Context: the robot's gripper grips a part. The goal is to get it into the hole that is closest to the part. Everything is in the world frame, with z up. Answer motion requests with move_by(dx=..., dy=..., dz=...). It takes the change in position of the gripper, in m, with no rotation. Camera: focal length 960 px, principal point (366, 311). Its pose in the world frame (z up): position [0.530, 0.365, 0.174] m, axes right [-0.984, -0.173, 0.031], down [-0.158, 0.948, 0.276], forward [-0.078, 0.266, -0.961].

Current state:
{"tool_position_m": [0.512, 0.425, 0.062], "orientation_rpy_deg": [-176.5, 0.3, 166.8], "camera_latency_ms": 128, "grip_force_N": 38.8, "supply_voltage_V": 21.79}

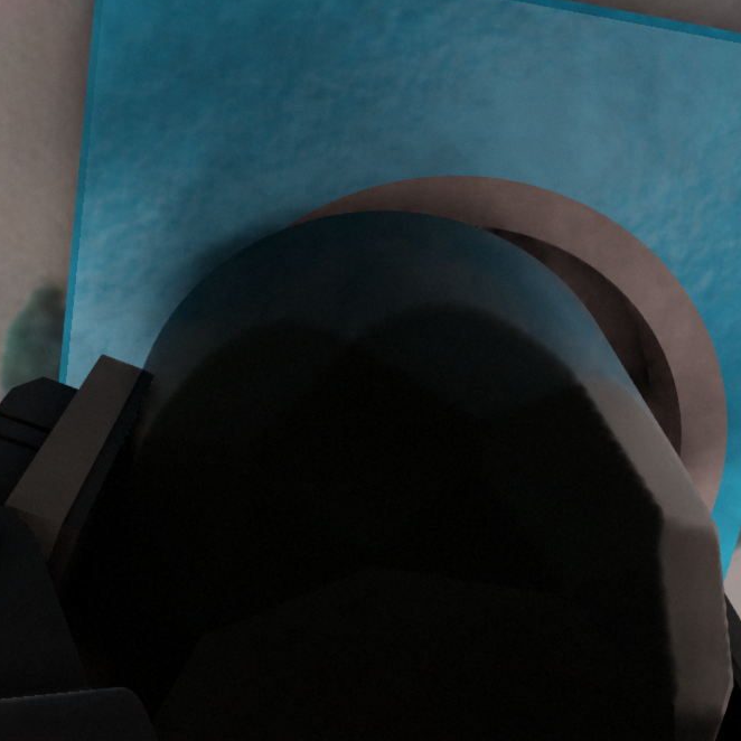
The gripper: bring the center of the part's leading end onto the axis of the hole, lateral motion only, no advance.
move_by(dx=-0.012, dy=0.003, dz=0.000)
